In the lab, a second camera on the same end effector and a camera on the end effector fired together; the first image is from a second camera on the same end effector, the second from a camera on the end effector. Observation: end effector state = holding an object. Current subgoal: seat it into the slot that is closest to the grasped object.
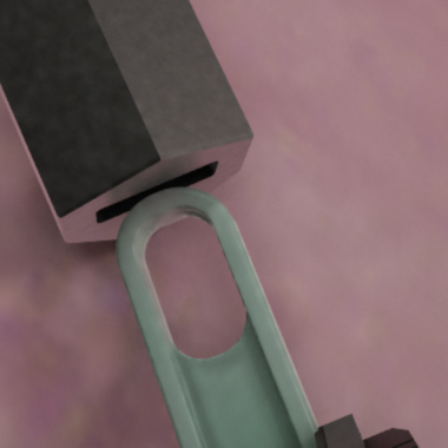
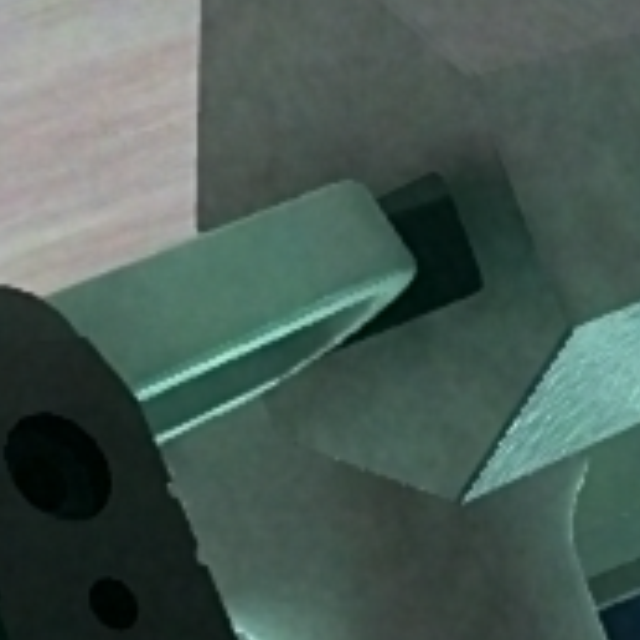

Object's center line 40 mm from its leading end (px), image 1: x=243, y=418
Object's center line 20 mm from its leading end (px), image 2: x=195, y=336
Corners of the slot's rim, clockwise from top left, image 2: x=256, y=256, x=440, y=167, x=487, y=289, x=298, y=366
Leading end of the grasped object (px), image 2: x=354, y=266
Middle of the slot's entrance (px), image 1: x=157, y=192
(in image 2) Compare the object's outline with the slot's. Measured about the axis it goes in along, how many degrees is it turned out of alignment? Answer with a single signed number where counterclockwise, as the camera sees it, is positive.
+13 degrees
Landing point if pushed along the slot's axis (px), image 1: x=158, y=192
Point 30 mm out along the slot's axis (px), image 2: x=88, y=364
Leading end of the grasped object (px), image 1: x=160, y=196
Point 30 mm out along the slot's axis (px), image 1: x=230, y=352
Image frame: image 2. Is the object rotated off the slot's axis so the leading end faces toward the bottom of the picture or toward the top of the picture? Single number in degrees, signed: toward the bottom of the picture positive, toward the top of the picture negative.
-4
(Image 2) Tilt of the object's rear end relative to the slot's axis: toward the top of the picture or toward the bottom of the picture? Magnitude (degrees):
Down, 4°
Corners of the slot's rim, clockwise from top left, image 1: x=95, y=211, x=219, y=159, x=214, y=175, x=97, y=224
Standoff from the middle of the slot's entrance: 0.8 mm
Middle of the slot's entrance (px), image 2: x=366, y=271
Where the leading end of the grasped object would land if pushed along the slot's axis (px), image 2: x=360, y=264
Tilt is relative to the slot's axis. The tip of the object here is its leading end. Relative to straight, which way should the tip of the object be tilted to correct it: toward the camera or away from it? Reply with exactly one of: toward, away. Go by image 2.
toward
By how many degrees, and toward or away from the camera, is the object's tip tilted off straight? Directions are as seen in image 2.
5 degrees, away from the camera.
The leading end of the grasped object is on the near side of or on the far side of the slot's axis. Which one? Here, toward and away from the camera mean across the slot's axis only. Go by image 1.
Far side
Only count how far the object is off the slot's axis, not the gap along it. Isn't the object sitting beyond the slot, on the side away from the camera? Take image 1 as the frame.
Yes
